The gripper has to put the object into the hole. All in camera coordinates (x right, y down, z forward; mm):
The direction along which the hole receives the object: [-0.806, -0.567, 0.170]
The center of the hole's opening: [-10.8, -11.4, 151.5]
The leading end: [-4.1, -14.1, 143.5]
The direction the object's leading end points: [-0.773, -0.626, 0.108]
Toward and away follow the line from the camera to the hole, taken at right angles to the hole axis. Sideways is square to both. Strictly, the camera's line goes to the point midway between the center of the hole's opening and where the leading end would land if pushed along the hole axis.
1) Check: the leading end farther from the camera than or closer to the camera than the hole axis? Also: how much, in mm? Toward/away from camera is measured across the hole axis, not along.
Closer, 7.0 mm

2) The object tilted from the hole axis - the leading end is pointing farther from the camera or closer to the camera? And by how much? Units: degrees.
Closer, 3 degrees

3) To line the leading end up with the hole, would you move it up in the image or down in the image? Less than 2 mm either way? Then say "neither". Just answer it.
Down

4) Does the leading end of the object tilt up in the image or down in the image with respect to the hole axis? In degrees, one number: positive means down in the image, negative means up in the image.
-4
